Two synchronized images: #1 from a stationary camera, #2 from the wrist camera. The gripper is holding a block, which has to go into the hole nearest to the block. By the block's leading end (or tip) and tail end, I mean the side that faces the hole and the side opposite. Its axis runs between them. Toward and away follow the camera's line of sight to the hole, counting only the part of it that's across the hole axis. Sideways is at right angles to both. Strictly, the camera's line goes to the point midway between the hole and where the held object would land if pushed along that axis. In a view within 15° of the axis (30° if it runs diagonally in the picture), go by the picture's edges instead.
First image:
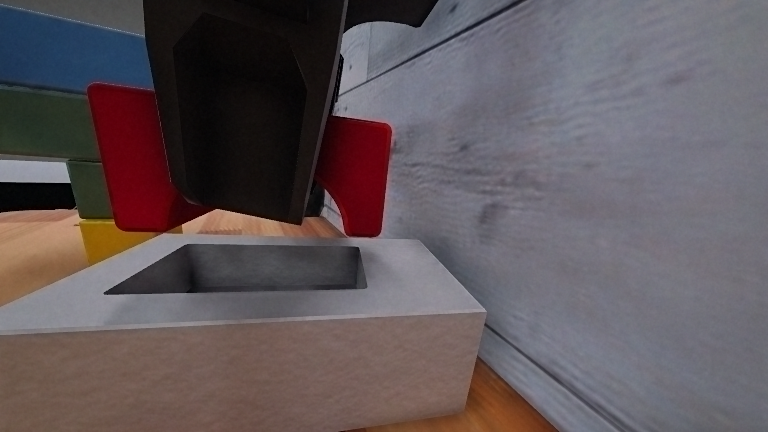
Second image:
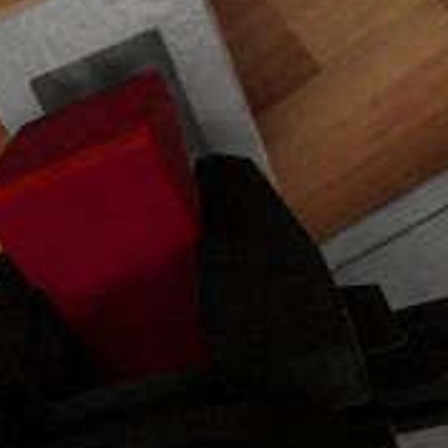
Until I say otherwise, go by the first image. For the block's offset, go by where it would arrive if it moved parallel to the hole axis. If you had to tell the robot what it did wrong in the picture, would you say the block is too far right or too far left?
I'd say it's too far right.
